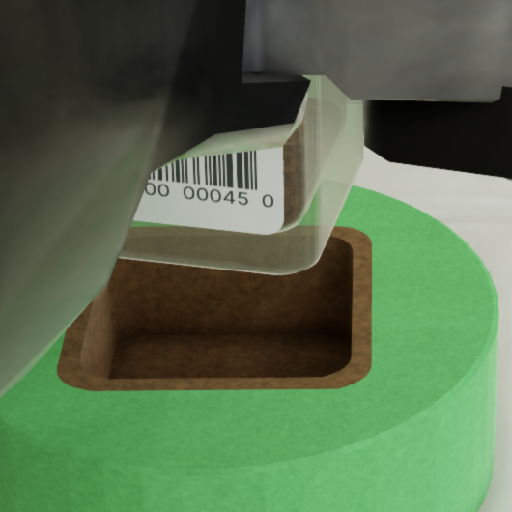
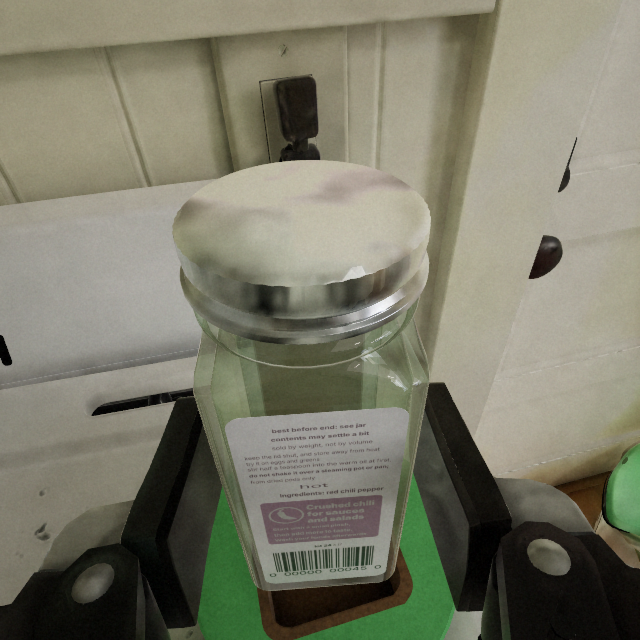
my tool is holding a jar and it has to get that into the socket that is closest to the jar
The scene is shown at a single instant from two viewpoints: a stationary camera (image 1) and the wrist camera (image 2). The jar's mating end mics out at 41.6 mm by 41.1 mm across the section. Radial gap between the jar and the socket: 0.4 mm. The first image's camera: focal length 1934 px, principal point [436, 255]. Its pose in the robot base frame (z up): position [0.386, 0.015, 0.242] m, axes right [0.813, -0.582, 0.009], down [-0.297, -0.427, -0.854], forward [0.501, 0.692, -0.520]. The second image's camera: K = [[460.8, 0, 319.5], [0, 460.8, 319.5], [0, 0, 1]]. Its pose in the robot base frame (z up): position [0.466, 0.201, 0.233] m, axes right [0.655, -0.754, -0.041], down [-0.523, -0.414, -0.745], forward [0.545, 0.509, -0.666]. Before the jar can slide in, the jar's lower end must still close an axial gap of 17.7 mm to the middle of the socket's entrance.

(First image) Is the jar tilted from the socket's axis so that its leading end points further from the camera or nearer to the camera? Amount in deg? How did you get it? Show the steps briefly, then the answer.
Leading end at [214, 207]
10 mm back along its center line: [212, 150]
If it were straight, that would be at [211, 150]
The difference has a component of 0.6 px further from the camera
At about 3.06 px/mm, that's 0.6 / 3.06 = 0.2 mm
Its top leans asin(0.2 / 10) = 1° that way, so its leading end points nearer to the camera
=> nearer, 1°

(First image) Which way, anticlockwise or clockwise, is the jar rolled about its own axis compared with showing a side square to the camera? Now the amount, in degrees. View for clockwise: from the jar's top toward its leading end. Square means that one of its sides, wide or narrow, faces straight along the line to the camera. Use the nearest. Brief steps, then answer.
Across its leading end, its midline runs from [91, 194] to [340, 220]
Square to the camera, that would run from [84, 211] to [342, 202]
So it's rolled about 16° clockwise
=> clockwise, 16°

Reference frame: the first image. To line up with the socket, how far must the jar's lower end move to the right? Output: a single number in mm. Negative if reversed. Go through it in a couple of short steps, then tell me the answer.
Leading end at [214, 207], socket at [222, 302]
Gap along the axis ≈ 17.7 mm
Pushed straight in, it lands at [220, 302]
Its miss has a component of 2.2 px to the left
Scale that way ≈ 6.23 px/mm
Offset = 2.2 / 6.23 = 0.4 mm
=> 0.4

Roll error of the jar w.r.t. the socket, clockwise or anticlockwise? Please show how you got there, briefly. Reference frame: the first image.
Across its leading end, its midline runs from [91, 194] to [340, 220]
Matched to the socket, that would run from [85, 205] to [343, 208]
So it's rolled about 11° clockwise
=> clockwise
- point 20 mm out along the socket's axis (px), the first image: [216, 194]
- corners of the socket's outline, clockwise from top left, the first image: [107, 236], [353, 234], [350, 376], [74, 379]
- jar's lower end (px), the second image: [320, 518]
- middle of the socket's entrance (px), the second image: [323, 542]
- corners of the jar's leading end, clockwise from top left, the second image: [258, 466], [374, 457], [396, 583], [252, 594]
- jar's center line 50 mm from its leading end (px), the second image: [314, 418]
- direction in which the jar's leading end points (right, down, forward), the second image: [0.03, 0.76, 0.65]
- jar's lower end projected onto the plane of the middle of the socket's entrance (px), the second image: [322, 542]
